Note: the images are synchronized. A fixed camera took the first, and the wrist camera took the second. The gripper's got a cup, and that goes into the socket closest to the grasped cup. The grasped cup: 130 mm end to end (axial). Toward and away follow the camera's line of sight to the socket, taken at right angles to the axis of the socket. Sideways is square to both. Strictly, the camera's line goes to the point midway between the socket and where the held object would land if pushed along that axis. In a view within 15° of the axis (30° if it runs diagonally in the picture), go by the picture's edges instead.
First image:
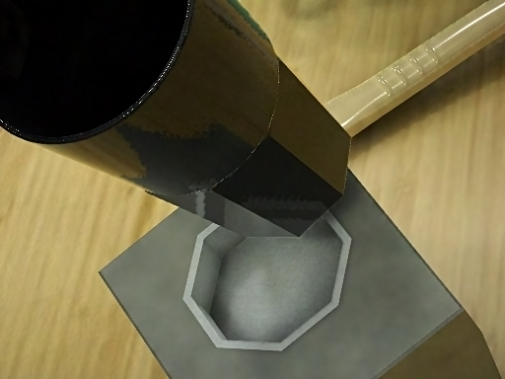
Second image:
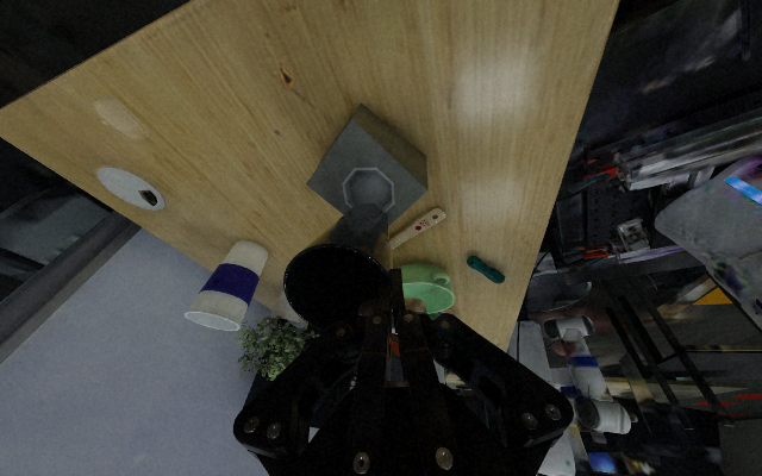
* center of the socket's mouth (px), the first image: (266,269)
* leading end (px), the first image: (284,169)
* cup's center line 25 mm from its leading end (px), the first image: (250,144)
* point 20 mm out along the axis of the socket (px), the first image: (243,244)
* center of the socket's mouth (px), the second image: (368,193)
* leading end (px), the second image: (367,223)
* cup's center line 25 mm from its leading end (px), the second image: (363,232)
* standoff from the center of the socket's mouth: 0.9 cm
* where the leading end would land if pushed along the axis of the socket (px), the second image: (368,219)
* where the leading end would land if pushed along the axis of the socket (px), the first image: (294,181)
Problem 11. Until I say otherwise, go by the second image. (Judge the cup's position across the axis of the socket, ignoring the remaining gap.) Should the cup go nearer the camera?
Yes
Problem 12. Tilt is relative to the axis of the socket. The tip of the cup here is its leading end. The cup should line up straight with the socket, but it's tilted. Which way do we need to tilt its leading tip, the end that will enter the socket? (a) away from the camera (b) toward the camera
b
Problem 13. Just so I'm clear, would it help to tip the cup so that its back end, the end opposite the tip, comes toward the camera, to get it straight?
No
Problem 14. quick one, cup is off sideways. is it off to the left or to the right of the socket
to the right
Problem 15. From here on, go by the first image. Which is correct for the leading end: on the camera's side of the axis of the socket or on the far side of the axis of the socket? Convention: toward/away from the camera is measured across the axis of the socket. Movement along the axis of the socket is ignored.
far side
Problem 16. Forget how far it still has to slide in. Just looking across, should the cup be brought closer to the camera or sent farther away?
closer
